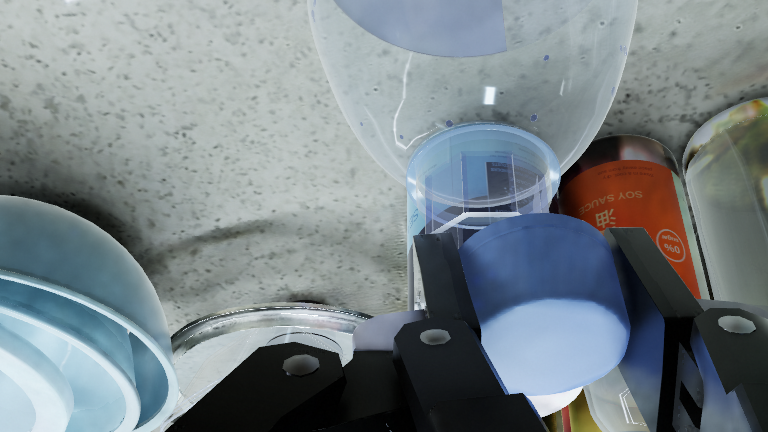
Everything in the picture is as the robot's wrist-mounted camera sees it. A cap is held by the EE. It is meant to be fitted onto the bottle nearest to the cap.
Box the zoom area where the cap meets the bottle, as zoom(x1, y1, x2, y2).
zoom(350, 60, 700, 410)
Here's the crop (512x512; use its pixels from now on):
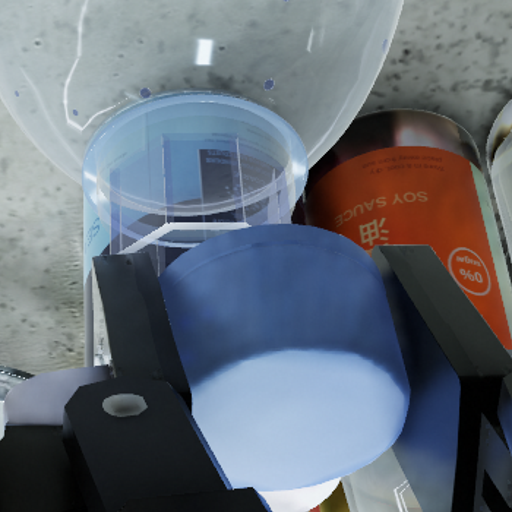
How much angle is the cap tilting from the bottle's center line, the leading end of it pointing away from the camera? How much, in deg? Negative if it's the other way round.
5
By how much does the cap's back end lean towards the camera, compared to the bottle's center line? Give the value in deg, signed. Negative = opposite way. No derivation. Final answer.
5
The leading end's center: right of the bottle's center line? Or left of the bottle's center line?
right
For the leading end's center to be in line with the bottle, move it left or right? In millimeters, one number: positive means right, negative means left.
-7.6
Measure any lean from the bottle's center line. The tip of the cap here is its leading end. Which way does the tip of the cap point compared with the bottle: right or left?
Left
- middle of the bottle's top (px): (201, 279)
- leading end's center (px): (263, 306)
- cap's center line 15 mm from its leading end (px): (281, 401)
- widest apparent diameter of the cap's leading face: 239 px
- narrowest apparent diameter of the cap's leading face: 153 px
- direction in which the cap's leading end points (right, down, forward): [-0.03, -0.71, 0.70]
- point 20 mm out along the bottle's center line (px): (210, 414)
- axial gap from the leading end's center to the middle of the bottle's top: 3.6 mm
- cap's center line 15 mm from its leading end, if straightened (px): (273, 408)
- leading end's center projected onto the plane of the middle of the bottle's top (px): (261, 283)
